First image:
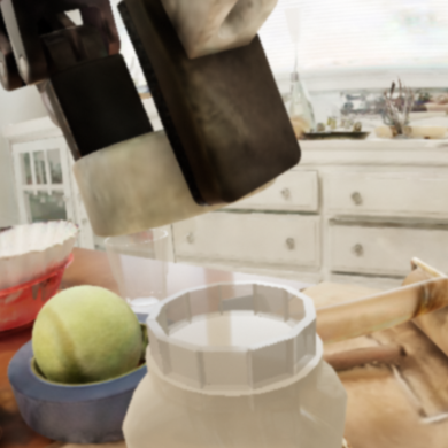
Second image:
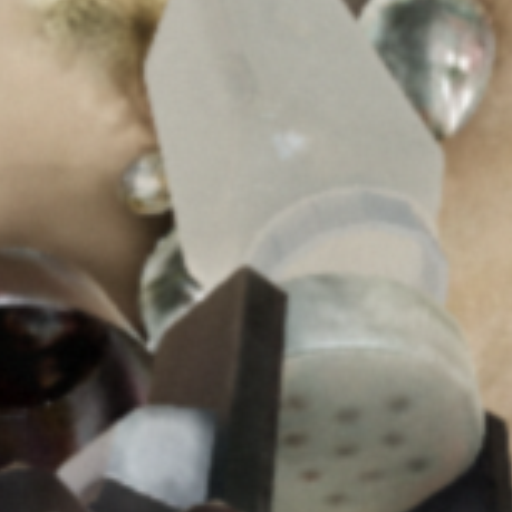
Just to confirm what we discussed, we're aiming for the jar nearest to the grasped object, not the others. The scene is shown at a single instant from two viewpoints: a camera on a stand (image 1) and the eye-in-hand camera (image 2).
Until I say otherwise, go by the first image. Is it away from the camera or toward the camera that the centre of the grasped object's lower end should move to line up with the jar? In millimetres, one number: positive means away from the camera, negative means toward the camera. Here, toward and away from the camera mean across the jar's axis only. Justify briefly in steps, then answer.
The first image: leading end at [185, 206], jar at [231, 310]
The second image: leading end at [334, 369], jar at [354, 303]
Let g be the gap along the axis, d the offset away from the first image's camera, and s the offset to the right in the first image
s ≈ -7.7 mm
In the first image it looks 22.4 mm out along the axis: 0.91 g + 0.41 d + 0.02 s = 22.4
In the second image it looks 8.0 mm out along the axis: 0.71 g - 0.7 d + 0.08 s = 8.0
Solving: g = 20.8 mm, d = 8.8 mm
=> -8.8
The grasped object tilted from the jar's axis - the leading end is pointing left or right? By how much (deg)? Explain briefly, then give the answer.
Leading end at [185, 206]
10 mm back along its center line: [171, 162]
If it were straight, that would be at [181, 160]
The difference has a component of 9.8 px left
At about 4.74 px/mm, that's 9.8 / 4.74 = 2.1 mm
Its back end leans asin(2.1 / 10) = 12° that way, so its leading end points right
=> right, 12°
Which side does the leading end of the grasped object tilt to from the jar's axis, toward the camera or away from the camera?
toward
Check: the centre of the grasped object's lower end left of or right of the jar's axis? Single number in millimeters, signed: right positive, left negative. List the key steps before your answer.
Leading end at [185, 206], jar at [231, 310]
Gap along the axis ≈ 20.8 mm
Pushed straight on, it lands at [194, 297]
Its miss has a component of 35.6 px left
Scale that way ≈ 4.61 px/mm
Offset = 35.6 / 4.61 = 7.7 mm
=> -7.7
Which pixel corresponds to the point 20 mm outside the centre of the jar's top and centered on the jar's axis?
[224, 215]
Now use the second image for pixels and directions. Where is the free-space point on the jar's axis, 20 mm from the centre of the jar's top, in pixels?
[390, 385]
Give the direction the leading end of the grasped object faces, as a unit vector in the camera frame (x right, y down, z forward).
[-0.10, -0.55, 0.83]
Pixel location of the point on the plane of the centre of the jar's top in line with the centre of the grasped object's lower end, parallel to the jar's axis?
[301, 282]
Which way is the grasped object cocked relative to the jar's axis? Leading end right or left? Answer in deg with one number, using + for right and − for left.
12
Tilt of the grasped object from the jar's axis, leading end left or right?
right
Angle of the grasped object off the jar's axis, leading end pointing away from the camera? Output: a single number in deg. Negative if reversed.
4
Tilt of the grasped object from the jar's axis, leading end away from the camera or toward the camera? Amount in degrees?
away, 4°
